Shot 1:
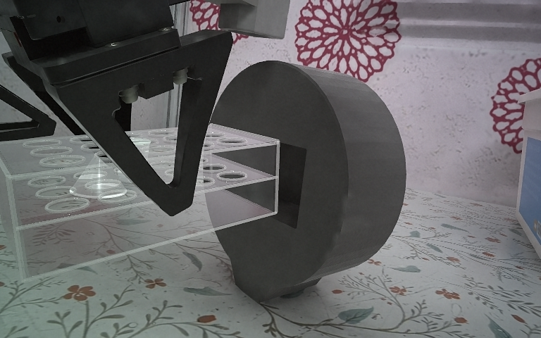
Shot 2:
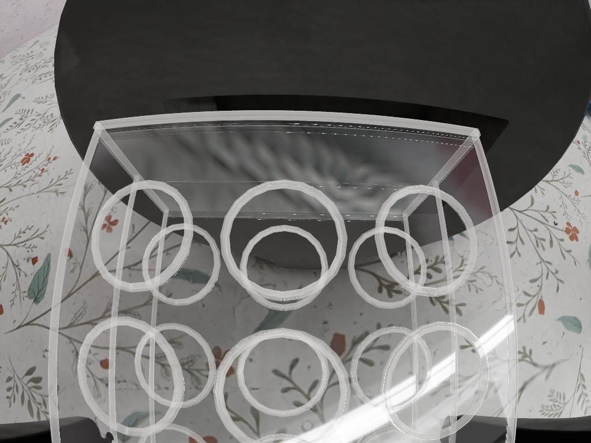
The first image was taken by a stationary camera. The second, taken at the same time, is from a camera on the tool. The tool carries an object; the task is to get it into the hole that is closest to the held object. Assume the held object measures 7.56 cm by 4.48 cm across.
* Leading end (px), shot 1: (241, 164)
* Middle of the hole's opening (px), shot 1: (259, 174)
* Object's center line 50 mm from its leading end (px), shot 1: (169, 176)
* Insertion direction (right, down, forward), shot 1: [0.77, -0.03, 0.64]
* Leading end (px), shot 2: (285, 173)
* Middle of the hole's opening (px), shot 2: (338, 168)
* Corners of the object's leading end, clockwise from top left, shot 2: (93, 120), (480, 127), (405, 212), (165, 208)
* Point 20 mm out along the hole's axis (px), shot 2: (345, 241)
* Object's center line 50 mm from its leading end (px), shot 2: (282, 403)
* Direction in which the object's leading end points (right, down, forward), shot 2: [0.01, -0.94, 0.35]
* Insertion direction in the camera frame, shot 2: [0.00, -0.89, 0.45]
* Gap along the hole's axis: 4.6 mm
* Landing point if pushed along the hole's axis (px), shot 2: (286, 157)
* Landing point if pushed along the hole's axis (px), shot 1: (247, 164)

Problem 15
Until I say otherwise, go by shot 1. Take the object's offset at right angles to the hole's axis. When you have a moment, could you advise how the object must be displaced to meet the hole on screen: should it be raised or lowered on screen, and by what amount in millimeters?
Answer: Lowered, 6.8 mm

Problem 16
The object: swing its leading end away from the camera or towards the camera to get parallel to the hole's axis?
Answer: Away

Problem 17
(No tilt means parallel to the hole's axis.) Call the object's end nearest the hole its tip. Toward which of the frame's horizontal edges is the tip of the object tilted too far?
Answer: Toward the top edge

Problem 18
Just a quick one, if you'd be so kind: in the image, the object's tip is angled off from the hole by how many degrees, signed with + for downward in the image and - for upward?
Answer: -6°

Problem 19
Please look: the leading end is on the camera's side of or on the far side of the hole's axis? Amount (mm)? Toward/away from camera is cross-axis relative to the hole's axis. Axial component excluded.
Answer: Far side, 12.1 mm

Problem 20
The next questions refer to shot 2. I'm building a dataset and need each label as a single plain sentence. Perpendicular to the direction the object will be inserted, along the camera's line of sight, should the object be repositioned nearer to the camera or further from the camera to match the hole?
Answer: It should be repositioned further from the camera.

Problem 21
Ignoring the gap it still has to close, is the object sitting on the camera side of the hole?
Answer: Yes

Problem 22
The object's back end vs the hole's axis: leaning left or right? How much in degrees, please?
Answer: Left, 1 degree

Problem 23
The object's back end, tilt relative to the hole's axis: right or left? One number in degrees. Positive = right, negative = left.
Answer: -1
